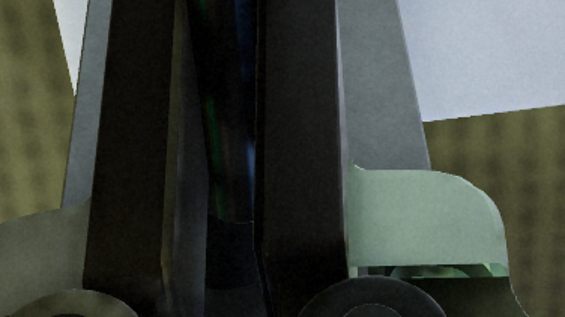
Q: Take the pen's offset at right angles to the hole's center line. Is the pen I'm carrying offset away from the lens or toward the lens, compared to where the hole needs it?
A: It's offset away from the lens.
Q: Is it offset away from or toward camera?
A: Away
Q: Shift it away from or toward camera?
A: Toward
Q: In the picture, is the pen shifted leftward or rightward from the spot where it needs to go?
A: It's shifted rightward.
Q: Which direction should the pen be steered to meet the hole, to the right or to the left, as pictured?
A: It should be steered to the left.
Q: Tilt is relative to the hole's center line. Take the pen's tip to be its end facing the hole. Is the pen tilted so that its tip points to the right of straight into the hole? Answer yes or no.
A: yes
